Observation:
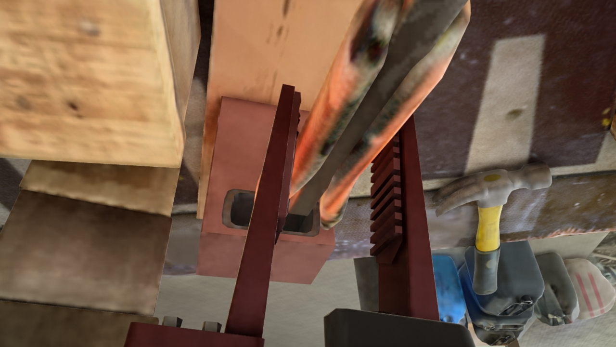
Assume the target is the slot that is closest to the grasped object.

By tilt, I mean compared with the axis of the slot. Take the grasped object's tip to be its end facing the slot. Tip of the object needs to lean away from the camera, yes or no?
No
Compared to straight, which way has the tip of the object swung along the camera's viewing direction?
Away from the camera
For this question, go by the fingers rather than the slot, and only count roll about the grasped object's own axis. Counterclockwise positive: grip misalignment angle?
+2°
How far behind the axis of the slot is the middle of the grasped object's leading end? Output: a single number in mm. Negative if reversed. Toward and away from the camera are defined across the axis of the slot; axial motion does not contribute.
-1
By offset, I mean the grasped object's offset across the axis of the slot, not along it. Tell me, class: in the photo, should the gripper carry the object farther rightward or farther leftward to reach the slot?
It should carry it farther leftward.
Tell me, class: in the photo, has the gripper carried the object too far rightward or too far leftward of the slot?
It has carried it too far rightward.
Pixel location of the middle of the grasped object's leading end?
(295,206)
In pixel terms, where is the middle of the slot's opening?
(273,212)
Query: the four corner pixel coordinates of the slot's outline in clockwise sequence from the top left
(232,191), (312,201), (314,233), (229,224)
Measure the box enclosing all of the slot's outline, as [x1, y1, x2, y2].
[229, 191, 314, 233]
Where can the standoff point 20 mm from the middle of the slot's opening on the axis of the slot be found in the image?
(281,189)
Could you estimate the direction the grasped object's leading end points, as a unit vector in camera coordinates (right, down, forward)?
[-0.22, 0.38, 0.90]
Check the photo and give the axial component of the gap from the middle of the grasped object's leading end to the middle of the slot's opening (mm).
12 mm
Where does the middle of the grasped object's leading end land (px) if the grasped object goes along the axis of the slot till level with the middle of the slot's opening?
(289,220)
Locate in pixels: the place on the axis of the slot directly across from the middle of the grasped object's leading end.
(278,198)
